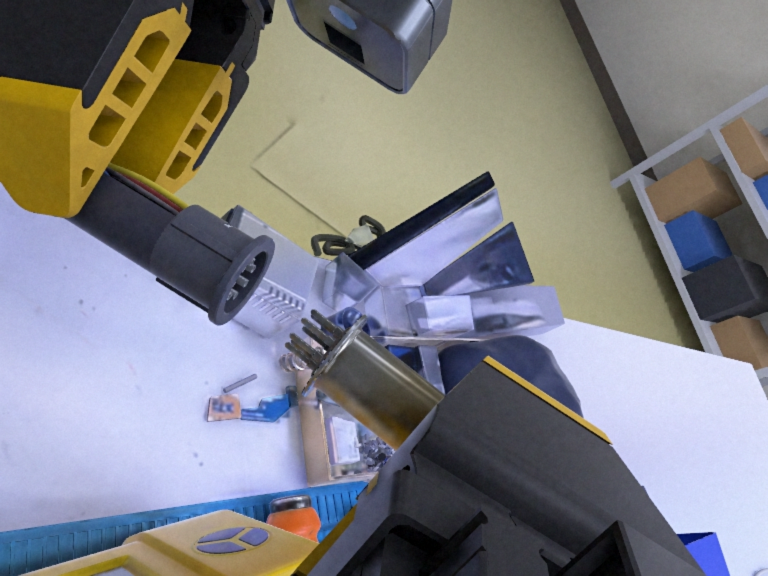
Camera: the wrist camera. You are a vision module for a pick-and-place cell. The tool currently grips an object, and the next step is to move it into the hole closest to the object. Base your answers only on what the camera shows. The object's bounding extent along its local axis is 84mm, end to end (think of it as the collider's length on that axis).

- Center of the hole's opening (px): (246, 282)
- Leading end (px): (299, 326)
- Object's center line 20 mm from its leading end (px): (353, 369)
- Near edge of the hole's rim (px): (238, 277)
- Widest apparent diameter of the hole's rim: 73 px
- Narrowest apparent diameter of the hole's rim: 18 px
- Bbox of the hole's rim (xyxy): [224, 252, 267, 313]
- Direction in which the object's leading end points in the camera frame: [-0.79, -0.61, 0.07]
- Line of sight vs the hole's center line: 75.9 degrees
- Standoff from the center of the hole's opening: 20.4 mm
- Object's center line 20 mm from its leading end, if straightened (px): (358, 363)
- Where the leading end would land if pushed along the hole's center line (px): (239, 290)
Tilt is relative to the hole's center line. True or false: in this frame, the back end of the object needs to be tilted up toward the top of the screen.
True
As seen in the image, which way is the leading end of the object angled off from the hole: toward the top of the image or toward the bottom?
top
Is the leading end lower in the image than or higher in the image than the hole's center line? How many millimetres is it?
Lower, 2.8 mm
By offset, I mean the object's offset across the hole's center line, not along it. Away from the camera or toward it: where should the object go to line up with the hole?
Away from it
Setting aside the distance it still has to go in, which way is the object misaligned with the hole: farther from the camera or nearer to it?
Nearer
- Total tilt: 6.4 degrees
